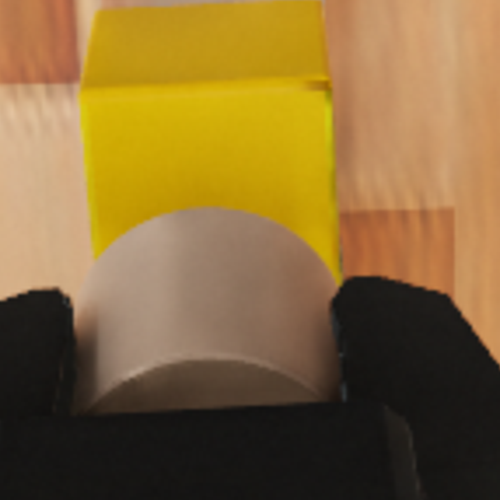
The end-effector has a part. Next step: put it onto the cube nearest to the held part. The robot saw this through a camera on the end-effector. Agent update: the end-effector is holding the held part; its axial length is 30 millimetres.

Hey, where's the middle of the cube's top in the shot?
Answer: [212, 197]

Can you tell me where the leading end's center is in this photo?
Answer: [209, 326]

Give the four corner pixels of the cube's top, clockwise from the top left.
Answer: [75, 93], [334, 78], [343, 296], [96, 311]

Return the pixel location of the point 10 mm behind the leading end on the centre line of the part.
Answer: [209, 375]

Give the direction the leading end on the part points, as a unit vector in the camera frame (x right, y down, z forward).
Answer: [-0.07, -0.38, 0.92]

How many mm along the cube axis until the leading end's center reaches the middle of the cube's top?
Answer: 25.0 mm

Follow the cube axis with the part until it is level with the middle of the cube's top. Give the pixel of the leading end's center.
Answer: [210, 222]

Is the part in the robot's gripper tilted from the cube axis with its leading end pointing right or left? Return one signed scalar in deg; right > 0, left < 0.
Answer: -1

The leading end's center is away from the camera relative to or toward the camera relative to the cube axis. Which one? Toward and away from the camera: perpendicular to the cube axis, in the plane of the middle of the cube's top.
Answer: away

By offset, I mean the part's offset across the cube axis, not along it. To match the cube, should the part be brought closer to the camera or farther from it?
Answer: Closer

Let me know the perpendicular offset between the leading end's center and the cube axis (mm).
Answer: 3.2
